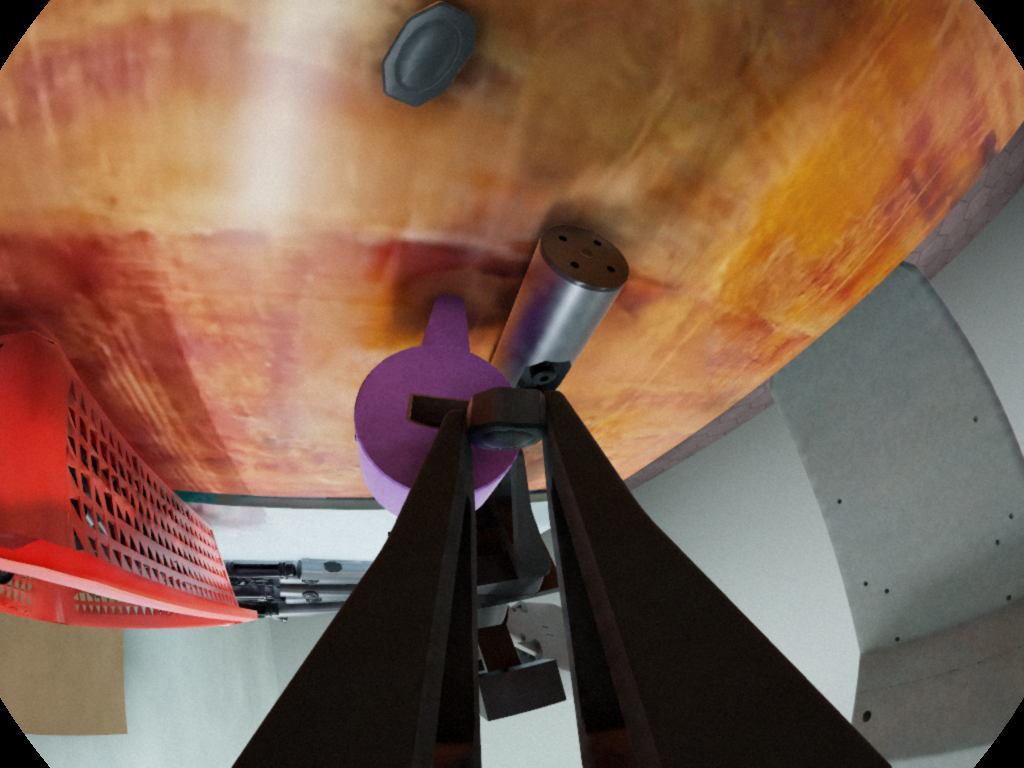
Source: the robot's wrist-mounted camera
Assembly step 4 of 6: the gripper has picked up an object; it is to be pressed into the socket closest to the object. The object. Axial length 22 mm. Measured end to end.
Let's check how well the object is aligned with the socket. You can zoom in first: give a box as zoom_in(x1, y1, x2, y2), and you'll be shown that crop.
zoom_in(360, 310, 640, 590)
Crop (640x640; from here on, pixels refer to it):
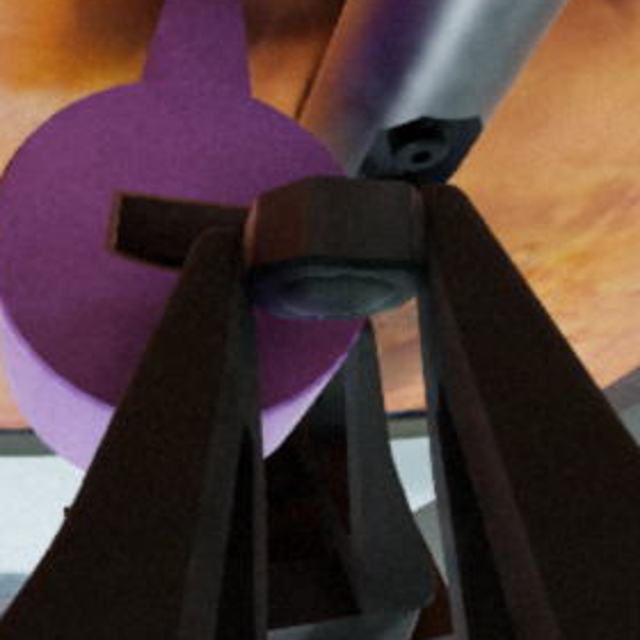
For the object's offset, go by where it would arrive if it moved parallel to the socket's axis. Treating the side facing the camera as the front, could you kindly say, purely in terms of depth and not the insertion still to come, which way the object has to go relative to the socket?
Toward the back
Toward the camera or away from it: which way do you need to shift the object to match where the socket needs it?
Away
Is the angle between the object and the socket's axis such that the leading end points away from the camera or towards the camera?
Away
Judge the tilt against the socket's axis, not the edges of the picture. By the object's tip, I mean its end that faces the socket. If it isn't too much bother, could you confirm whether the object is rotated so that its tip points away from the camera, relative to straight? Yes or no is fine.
Yes
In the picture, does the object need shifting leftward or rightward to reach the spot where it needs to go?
It needs shifting leftward.
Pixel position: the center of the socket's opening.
x=185, y=235
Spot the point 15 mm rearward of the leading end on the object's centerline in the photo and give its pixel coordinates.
x=343, y=246
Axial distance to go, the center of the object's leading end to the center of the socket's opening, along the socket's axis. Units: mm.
14 mm
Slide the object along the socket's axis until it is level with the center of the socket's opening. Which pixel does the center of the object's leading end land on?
x=280, y=343
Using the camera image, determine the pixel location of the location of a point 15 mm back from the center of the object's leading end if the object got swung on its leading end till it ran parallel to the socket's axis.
x=356, y=204
